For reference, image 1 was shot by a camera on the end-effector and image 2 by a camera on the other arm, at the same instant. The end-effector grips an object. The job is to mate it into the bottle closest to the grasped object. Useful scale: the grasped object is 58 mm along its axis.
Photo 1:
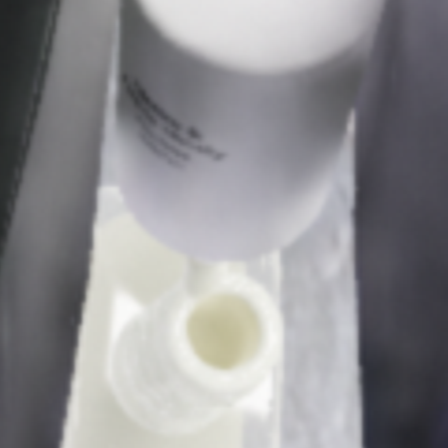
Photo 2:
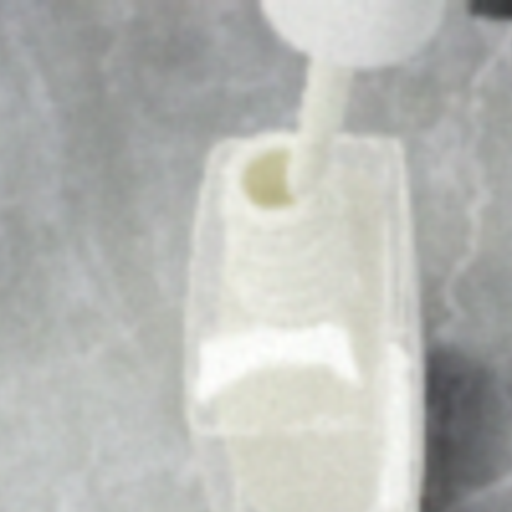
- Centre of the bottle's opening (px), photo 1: (225, 330)
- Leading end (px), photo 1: (202, 286)
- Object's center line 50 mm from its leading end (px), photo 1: (247, 14)
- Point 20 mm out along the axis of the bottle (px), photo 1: (316, 261)
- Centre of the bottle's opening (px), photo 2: (277, 177)
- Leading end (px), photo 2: (303, 191)
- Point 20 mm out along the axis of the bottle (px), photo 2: (242, 26)
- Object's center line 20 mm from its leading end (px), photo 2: (336, 48)
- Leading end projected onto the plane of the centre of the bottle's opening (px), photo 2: (305, 203)
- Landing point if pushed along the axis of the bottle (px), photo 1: (195, 292)
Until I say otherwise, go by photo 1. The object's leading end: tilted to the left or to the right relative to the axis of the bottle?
Right
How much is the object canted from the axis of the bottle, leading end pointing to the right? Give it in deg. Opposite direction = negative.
+16.2
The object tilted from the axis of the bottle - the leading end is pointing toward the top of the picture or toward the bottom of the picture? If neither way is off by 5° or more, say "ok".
ok
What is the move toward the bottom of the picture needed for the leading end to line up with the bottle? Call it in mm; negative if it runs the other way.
+3.1
